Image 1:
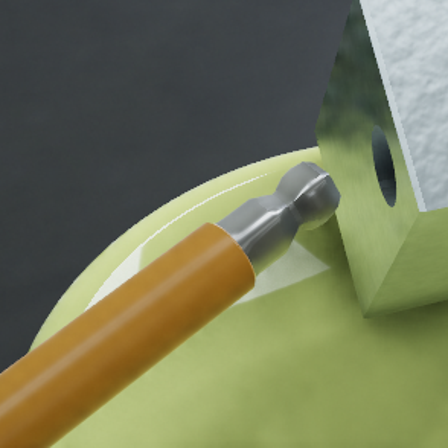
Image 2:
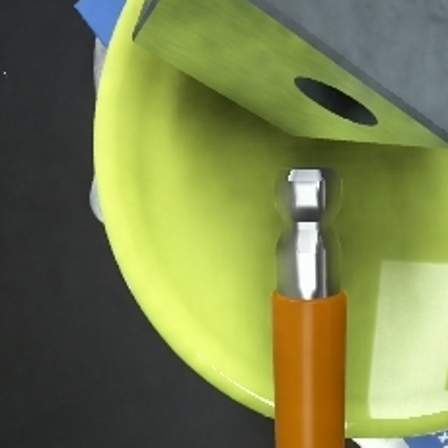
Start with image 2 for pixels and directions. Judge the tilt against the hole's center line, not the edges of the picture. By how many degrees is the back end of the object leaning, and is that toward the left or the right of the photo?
25.9°, toward the right.
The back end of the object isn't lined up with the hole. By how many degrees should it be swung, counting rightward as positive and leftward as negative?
-25.9°
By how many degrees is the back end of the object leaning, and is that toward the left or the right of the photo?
25.9°, toward the right.
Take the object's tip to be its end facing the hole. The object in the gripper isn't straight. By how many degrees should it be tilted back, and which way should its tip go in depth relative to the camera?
6.7°, tip away from the camera
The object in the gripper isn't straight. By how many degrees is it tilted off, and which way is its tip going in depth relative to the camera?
6.7°, tip toward the camera
